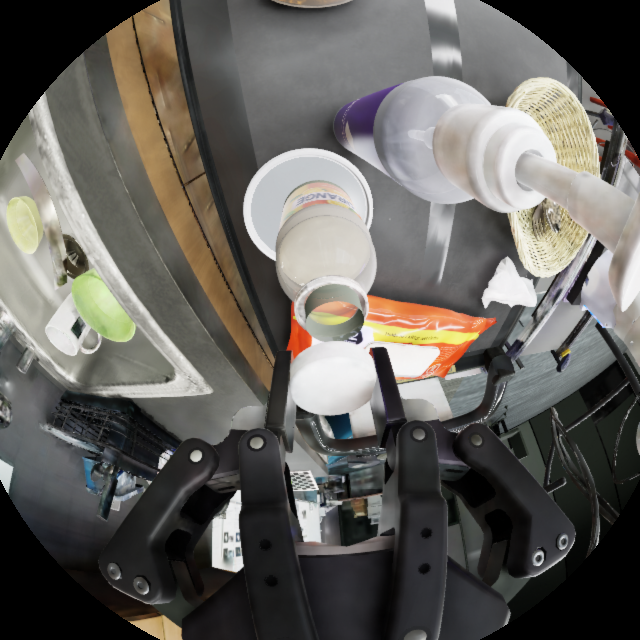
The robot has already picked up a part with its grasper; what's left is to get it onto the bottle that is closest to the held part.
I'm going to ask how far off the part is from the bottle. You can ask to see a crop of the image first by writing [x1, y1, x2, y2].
[240, 270, 430, 460]
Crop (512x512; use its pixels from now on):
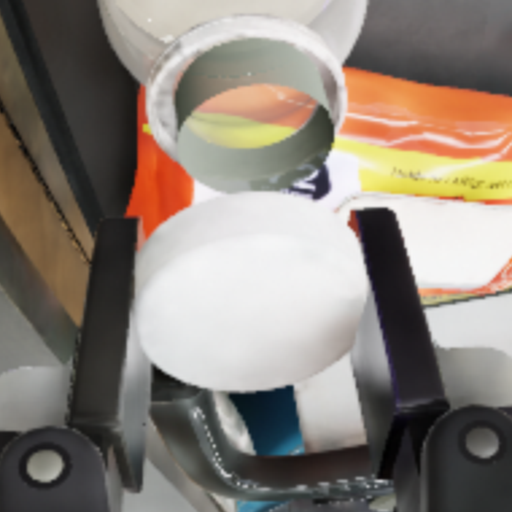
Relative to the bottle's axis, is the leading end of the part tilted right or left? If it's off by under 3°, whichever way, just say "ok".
ok
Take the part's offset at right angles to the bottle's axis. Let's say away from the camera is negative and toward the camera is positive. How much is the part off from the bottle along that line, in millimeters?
-6 mm
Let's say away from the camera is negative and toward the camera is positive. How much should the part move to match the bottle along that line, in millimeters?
+6 mm
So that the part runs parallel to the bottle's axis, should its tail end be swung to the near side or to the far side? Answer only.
far side
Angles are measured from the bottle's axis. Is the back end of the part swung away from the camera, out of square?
No
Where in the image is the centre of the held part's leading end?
[249, 279]
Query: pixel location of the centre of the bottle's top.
[247, 115]
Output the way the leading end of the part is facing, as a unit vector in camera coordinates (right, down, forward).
[-0.06, -0.58, 0.81]
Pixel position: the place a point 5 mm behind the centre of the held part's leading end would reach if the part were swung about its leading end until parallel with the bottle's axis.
[252, 308]
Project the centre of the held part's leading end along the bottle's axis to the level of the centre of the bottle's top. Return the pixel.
[234, 141]
